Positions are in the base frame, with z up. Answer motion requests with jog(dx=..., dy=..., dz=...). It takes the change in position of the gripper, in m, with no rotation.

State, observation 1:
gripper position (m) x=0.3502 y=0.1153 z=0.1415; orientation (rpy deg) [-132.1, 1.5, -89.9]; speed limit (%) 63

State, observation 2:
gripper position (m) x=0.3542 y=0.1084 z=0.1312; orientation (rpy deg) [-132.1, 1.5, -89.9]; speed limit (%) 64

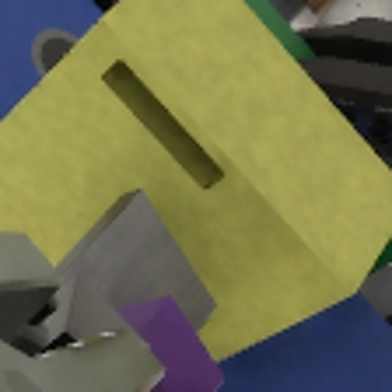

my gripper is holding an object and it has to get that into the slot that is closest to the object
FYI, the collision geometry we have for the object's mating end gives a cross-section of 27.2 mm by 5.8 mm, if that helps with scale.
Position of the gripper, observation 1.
x=0.3502 y=0.1153 z=0.1415
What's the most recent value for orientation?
[-132.1, 1.5, -89.9]
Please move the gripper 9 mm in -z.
jog(dx=0.0000, dy=0.0000, dz=-0.0090)
